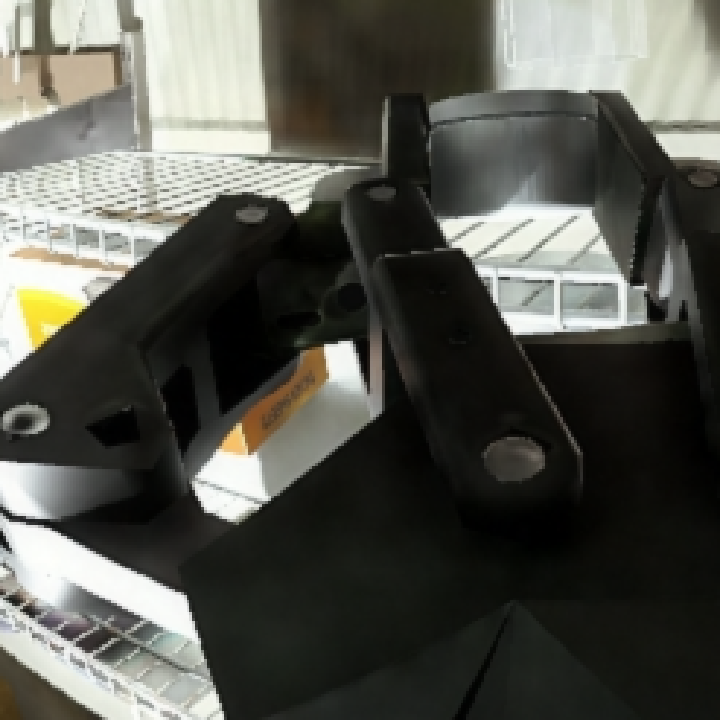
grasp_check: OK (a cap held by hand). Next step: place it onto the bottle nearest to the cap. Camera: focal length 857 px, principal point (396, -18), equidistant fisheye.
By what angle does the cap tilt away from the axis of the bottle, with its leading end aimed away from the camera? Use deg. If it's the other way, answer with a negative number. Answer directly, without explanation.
+15
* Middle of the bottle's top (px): (575, 61)
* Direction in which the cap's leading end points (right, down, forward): [-0.03, -0.95, 0.30]
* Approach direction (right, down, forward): [-0.07, -1.00, 0.04]
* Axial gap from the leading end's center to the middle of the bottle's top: 7.4 mm
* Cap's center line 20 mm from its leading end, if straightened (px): (517, 210)
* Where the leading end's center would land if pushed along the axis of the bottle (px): (509, 64)
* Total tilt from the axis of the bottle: 15 degrees
